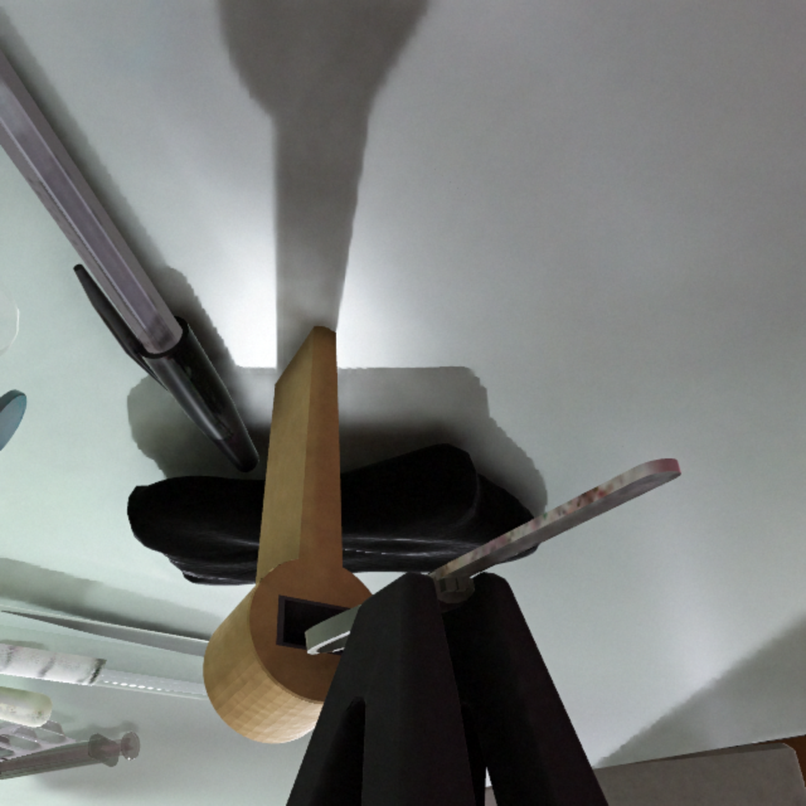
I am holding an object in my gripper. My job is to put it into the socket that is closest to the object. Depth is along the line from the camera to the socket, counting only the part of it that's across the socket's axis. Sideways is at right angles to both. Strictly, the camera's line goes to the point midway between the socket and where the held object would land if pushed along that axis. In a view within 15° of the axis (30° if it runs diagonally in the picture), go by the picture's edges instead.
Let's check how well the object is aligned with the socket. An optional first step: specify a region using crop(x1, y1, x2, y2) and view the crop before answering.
crop(220, 560, 400, 740)
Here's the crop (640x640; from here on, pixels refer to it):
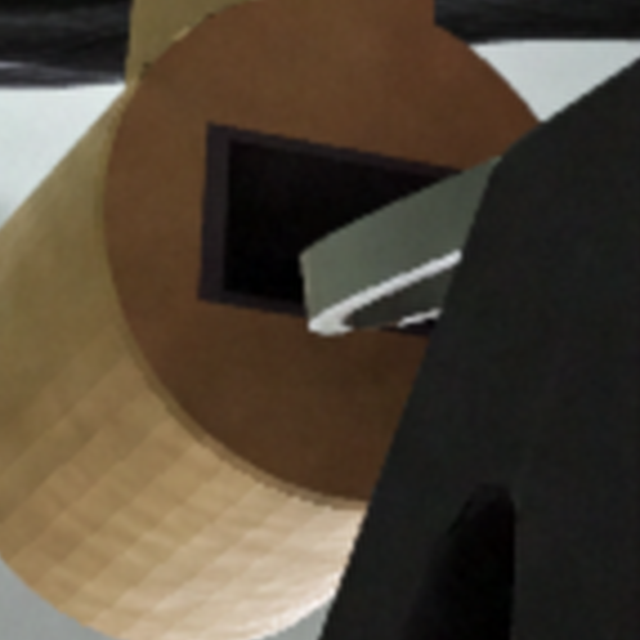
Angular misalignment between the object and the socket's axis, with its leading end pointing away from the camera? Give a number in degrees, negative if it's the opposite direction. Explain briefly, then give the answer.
If it were straight, the object would be seen about 32° from end-on
It's seen about 24° from end-on
Its rear end leans 32 - 24 = 8° towards the camera, so its leading end points away from the camera
=> 8
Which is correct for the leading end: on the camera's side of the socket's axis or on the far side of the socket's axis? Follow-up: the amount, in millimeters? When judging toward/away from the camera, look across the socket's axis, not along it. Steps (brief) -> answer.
Leading end at (350,297), socket at (355,236)
Gap along the axis ≈ 5.8 mm
Pushed straight in, it lands at (300,342)
Its miss has a component of 110.3 px towards the camera
Scale that way ≈ 18.79 px/mm
Offset = 110.3 / 18.79 = 5.9 mm
=> Camera's side, 5.9 mm
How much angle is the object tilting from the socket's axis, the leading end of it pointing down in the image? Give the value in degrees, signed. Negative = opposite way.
-6
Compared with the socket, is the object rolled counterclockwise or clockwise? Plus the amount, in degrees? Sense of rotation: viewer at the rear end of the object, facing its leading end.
Counterclockwise, 13°
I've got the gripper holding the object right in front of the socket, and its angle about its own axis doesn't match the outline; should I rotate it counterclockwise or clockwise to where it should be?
Rotate it 13° clockwise.
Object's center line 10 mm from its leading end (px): (440,254)
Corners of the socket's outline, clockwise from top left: (229,139), (479,185), (480,333), (222,290)
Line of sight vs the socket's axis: 32°
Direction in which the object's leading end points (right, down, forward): [-0.45, 0.39, 0.80]
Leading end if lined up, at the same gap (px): (405,190)
